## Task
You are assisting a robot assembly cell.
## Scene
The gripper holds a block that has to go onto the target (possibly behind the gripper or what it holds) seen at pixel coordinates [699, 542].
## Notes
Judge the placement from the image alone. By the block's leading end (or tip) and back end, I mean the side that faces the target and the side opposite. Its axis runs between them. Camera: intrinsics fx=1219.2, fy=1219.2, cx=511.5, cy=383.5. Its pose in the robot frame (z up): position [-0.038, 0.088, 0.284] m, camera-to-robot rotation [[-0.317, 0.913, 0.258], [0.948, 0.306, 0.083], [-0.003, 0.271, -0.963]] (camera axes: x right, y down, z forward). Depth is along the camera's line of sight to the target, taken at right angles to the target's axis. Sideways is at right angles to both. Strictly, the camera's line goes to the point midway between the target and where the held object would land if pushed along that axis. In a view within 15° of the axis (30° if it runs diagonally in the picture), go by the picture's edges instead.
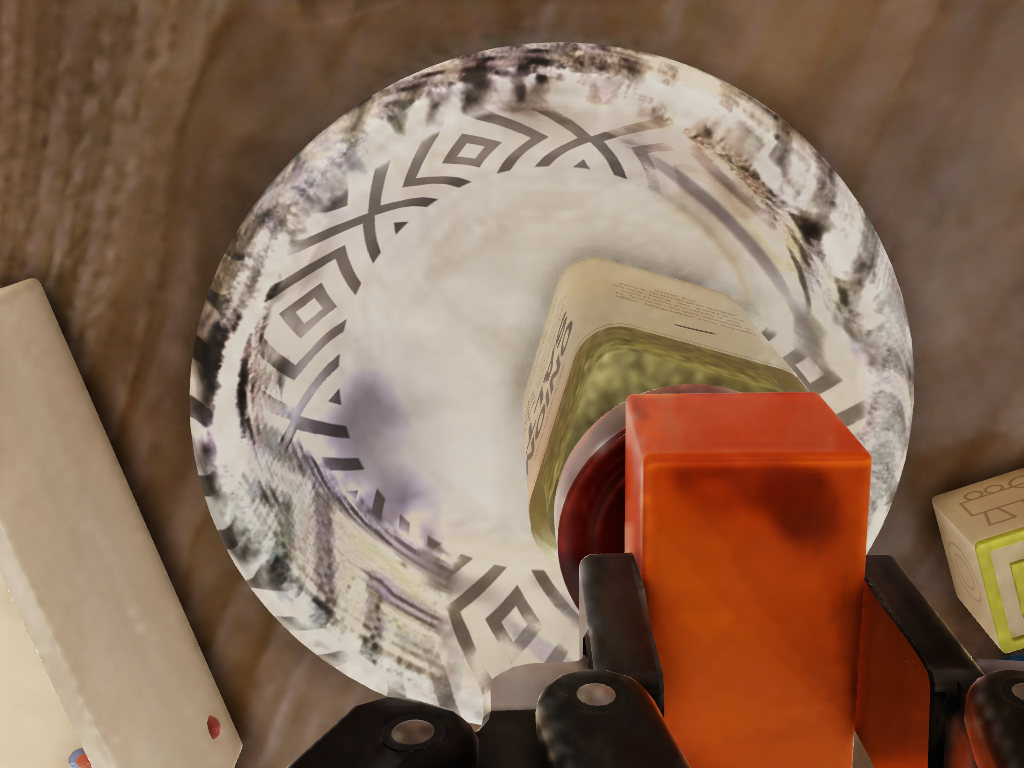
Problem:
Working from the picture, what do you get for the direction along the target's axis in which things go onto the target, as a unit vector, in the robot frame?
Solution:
[0.00, 0.00, -1.00]

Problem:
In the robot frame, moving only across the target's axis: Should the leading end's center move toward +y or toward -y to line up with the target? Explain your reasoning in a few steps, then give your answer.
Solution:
Move to the right ≈ -0.6 mm, along [-0.64, 0.77, 0.00]
Move further from the camera ≈ -5.9 mm, along [0.77, 0.64, 0.00]
y: -0.6 × 0.77 + -5.9 × 0.64 = -4.2 mm
So: -y

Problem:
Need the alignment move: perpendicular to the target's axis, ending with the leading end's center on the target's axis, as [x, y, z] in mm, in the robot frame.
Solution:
[-4.1, -4.2, 0.0]

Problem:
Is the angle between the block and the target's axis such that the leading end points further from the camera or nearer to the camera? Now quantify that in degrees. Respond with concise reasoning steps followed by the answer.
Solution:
Leading end at (716, 577)
20 mm back along its center line: (738, 638)
If it were straight, that would be at (739, 639)
The difference has a component of 1.1 px nearer to the camera
At about 6.58 px/mm, that's 1.1 / 6.58 = 0.2 mm
Its back end leans asin(0.2 / 20) = 1° that way, so its leading end points further from the camera
So: 1 deg further

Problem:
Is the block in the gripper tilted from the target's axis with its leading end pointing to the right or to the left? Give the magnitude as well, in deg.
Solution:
0 deg

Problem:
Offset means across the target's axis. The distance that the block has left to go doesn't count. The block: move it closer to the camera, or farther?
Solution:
Closer

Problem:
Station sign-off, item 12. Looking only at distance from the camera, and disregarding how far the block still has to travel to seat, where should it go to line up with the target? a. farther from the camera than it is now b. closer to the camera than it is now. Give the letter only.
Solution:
b

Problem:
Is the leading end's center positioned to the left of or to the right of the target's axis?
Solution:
right

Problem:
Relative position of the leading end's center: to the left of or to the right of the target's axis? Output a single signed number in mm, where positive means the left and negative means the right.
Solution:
-0.6

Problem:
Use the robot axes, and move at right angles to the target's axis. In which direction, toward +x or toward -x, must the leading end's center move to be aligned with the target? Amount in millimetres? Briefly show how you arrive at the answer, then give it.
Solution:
Move to the right ≈ -0.6 mm, along [-0.64, 0.77, 0.00]
Move further from the camera ≈ -5.9 mm, along [0.77, 0.64, 0.00]
x: -0.6 × -0.64 + -5.9 × 0.77 = -4.2 mm
So: 4.2 mm -x
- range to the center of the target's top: 19.0 cm
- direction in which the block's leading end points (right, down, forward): [0.01, -0.27, 0.96]
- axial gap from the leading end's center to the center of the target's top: 1.3 mm
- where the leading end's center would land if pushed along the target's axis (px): (715, 573)
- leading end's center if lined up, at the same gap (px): (700, 545)
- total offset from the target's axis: 5.9 mm
